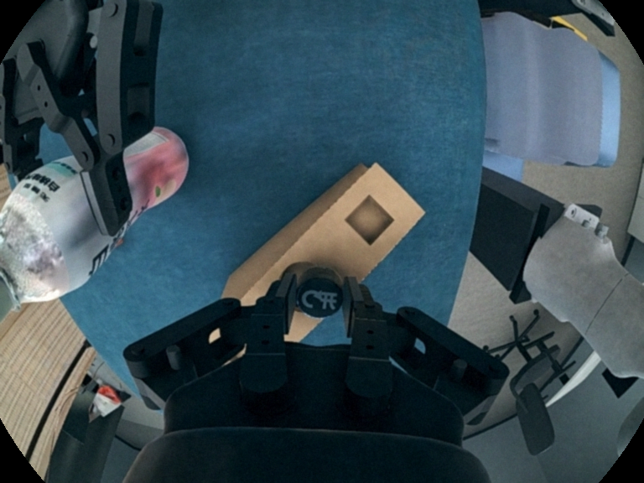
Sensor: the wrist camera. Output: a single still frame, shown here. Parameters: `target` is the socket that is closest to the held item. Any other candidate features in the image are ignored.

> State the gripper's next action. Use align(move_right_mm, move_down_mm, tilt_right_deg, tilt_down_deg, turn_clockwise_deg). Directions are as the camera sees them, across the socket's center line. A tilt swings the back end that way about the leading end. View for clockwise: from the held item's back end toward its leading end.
align(-11.4, 1.8, 1, -17, 0)
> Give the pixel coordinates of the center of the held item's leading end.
[319, 286]
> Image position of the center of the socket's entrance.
[303, 287]
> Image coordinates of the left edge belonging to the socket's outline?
[277, 287]
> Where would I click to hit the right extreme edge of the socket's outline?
[329, 287]
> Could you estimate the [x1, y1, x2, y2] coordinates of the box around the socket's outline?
[277, 261, 329, 312]
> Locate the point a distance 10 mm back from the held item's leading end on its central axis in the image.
[319, 293]
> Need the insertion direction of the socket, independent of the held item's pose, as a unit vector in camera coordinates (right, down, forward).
[0.00, 0.01, 1.00]
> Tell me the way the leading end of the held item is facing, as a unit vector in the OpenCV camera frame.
[0.01, -0.28, 0.96]
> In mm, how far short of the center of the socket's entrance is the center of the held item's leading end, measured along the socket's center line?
Unclear from nearly end-on: about 0 to 16 mm. A look from the side would settle it.
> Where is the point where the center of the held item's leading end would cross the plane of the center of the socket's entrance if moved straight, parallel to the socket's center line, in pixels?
[319, 284]
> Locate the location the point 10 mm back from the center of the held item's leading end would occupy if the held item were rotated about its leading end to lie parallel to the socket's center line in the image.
[319, 288]
